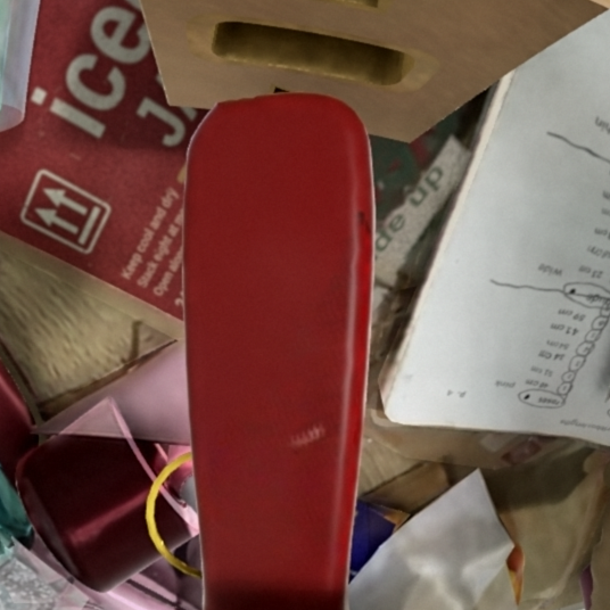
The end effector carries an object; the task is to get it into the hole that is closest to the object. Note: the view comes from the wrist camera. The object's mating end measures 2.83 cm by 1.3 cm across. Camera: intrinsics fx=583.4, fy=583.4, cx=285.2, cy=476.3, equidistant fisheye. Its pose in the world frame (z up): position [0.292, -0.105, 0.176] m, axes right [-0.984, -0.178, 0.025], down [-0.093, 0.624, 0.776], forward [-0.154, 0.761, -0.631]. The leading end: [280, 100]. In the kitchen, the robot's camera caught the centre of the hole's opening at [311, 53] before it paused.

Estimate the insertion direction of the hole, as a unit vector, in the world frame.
[0.00, -0.84, -0.55]

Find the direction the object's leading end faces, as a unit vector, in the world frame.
[0.12, -0.82, -0.56]

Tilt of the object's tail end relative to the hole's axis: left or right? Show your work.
Leading end at [280, 100]
50 mm back along its center line: [277, 417]
If it were straight, that would be at [237, 413]
The difference has a component of 40.6 px right
At about 6.41 px/mm, that's 40.6 / 6.41 = 6.3 mm
Its tail end leans asin(6.3 / 50) = 7° that way, so its leading end points left
=> right

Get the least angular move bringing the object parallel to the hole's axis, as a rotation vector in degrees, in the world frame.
[-1, 4, -6]

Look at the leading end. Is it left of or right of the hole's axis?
left

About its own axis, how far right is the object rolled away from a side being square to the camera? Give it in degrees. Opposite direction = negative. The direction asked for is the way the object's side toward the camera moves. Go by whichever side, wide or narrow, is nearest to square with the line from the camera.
-11

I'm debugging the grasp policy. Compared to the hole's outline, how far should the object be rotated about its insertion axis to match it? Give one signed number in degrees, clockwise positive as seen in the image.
17°

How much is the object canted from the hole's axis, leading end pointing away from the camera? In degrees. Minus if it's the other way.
1

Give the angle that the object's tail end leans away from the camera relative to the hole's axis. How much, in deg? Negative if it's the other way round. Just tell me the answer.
-1

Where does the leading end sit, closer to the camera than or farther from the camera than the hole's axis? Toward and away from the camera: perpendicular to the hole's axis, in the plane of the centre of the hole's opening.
farther

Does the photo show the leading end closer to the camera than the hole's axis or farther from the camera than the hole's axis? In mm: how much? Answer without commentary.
farther, 0.9 mm
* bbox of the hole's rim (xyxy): [210, 18, 423, 89]
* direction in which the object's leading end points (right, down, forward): [0.01, -0.96, -0.28]
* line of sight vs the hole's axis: 65 degrees
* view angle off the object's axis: 70 degrees
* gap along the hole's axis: 8.7 mm
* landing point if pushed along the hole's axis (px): [288, 52]
